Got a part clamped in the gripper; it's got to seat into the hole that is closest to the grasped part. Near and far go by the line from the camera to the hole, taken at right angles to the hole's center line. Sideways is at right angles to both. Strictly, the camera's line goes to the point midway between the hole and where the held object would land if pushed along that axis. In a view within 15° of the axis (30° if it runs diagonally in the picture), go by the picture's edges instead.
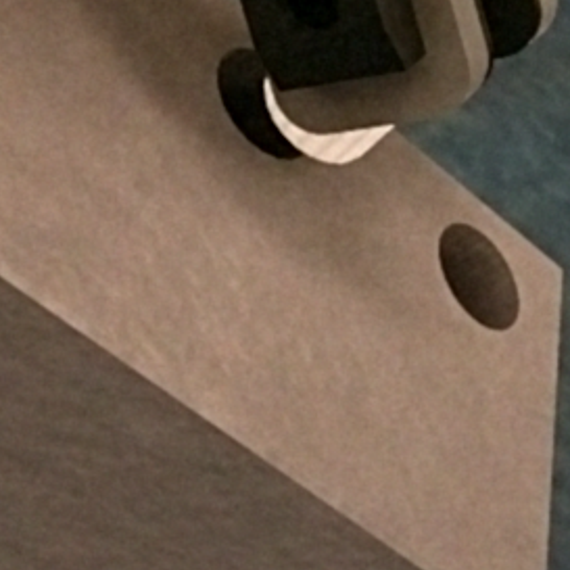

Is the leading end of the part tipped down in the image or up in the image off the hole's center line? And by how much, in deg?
7° down
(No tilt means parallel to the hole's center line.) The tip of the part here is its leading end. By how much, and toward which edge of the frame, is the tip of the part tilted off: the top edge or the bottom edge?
7° toward the bottom edge
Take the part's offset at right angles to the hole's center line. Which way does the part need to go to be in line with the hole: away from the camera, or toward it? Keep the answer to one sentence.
It needs to go away from the camera.
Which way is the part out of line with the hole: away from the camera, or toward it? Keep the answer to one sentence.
It is out of line toward the camera.
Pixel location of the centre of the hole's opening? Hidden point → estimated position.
[266, 103]
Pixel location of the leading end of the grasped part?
[308, 118]
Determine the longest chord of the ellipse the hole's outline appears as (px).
128
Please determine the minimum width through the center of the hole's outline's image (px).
73
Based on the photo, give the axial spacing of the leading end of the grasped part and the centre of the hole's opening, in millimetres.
5.8
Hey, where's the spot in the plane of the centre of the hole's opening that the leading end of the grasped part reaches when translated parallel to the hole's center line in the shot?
[273, 142]
